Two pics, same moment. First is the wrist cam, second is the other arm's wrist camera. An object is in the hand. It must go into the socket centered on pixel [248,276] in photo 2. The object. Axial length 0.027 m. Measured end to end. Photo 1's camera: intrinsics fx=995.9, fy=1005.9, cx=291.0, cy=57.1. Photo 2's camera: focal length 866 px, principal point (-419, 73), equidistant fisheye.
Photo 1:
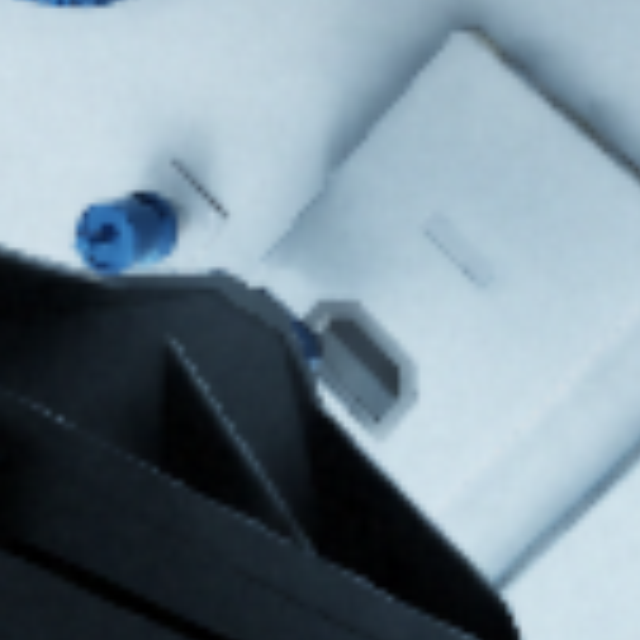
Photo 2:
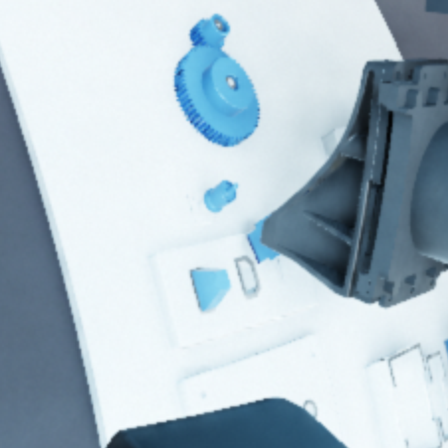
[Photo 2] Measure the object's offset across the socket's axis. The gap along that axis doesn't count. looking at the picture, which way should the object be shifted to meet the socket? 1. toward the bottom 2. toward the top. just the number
1

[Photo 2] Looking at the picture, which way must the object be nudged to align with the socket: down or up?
Down
